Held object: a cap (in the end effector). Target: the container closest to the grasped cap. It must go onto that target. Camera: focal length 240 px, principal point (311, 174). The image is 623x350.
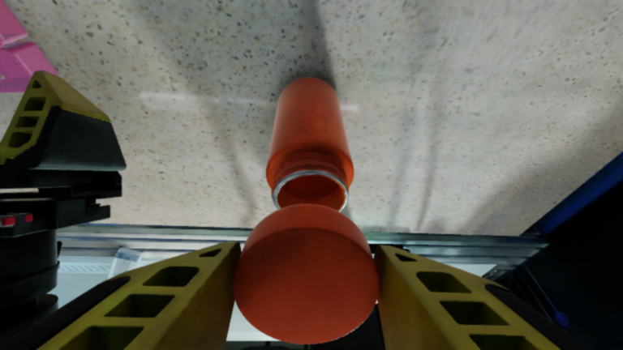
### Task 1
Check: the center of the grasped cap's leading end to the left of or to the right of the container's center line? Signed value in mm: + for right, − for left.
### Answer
-2.1

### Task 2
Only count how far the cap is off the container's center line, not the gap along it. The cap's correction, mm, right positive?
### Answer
2.1 mm

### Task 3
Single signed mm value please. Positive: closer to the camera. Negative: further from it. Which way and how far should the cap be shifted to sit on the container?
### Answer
-5.6

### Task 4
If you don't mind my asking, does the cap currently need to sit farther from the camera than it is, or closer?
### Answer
farther

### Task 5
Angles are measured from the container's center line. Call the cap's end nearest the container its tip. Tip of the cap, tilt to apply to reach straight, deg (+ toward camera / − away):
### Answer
25°

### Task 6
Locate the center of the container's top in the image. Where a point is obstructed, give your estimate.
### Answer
(310, 199)

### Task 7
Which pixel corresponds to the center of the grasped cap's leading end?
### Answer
(306, 258)

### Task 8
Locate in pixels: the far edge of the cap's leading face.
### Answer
(307, 304)

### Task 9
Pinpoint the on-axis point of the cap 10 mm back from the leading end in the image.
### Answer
(306, 275)

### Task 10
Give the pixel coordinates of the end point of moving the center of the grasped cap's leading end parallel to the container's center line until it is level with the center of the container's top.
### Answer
(306, 192)
